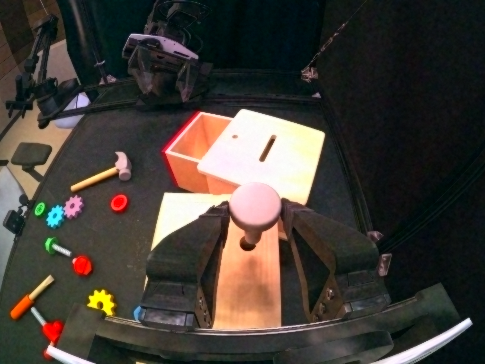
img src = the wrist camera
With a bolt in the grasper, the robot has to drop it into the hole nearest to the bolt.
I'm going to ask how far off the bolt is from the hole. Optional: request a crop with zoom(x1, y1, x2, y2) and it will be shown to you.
zoom(200, 190, 300, 290)
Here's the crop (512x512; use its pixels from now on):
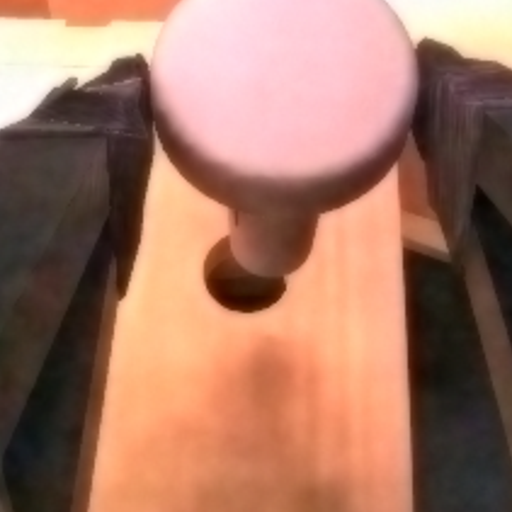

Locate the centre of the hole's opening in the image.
[246, 271]

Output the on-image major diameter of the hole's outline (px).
88 px

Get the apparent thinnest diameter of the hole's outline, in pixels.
80 px

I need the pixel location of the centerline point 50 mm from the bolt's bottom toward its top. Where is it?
[284, 84]

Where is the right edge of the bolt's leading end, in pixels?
[312, 243]

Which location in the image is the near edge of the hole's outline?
[243, 312]

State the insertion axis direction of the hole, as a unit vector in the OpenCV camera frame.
[0.00, 0.60, 0.80]

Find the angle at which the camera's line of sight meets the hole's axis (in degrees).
21 degrees

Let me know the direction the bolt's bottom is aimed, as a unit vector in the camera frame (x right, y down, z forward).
[0.01, 0.61, 0.79]

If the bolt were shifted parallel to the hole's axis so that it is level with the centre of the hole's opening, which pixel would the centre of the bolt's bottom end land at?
[265, 293]

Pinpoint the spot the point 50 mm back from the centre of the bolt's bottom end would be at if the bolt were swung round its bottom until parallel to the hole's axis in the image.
[286, 89]

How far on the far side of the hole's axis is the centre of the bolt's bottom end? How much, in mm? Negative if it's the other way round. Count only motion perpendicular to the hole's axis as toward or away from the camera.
-4

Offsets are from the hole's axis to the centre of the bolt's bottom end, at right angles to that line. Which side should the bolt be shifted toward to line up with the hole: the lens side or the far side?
the far side

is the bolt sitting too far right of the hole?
yes

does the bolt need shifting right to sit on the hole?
no

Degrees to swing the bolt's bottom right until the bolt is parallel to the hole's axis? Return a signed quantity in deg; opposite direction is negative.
0

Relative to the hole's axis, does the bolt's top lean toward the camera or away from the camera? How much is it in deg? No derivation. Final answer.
away, 1 degree
